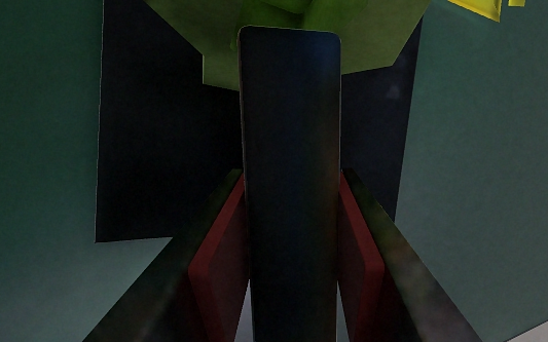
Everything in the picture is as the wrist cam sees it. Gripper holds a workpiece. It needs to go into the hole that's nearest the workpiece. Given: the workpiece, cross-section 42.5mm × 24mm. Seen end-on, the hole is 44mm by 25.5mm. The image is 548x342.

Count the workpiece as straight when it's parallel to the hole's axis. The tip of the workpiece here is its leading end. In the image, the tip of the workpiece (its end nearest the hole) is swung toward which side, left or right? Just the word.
left
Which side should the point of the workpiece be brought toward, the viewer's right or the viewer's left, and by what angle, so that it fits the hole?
The viewer's right, 5°
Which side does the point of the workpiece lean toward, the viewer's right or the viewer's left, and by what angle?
The viewer's left, 5°
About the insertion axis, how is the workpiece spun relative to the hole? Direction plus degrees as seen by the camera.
CCW 15°
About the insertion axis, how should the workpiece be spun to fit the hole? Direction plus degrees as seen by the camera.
CW 15°
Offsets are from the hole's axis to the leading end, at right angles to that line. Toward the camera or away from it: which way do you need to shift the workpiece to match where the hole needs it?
Toward
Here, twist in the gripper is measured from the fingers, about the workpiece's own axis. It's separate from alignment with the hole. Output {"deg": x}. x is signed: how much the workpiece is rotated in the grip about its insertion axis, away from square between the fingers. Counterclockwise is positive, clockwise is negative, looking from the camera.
{"deg": -8}
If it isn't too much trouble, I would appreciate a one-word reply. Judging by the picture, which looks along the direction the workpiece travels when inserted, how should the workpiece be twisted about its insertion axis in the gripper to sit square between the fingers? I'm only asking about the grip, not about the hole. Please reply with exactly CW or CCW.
CCW
